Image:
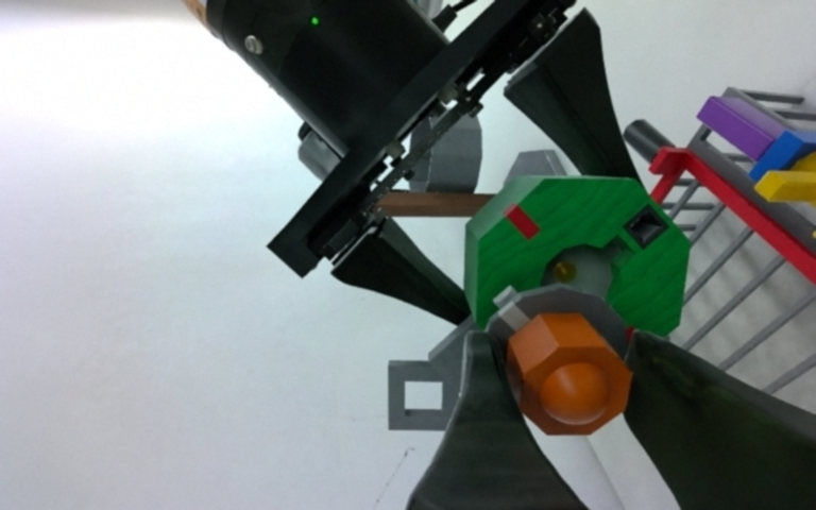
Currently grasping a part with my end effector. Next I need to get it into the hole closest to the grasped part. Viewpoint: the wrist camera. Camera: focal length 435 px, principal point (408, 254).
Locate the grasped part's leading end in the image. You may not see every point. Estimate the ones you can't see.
(537, 327)
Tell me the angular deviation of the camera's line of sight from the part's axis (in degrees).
33.3
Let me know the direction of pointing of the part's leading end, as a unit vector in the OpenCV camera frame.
[0.00, -0.34, 0.94]
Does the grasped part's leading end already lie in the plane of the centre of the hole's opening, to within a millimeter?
no
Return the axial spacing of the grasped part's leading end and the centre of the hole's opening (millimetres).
7.0
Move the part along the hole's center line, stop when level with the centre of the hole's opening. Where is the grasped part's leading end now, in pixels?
(531, 319)
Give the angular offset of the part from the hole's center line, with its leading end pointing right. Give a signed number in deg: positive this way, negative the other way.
-1.2
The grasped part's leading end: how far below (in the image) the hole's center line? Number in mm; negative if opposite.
12.1
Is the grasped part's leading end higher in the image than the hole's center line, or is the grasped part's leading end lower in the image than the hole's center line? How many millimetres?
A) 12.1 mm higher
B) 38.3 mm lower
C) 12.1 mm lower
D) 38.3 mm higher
C
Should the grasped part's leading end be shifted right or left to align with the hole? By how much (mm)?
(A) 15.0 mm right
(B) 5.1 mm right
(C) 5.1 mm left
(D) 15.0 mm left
A
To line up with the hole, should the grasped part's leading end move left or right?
right
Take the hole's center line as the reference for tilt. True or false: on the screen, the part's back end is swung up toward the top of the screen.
False
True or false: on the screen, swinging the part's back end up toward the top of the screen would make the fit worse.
False
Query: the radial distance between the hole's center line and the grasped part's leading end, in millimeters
19.3
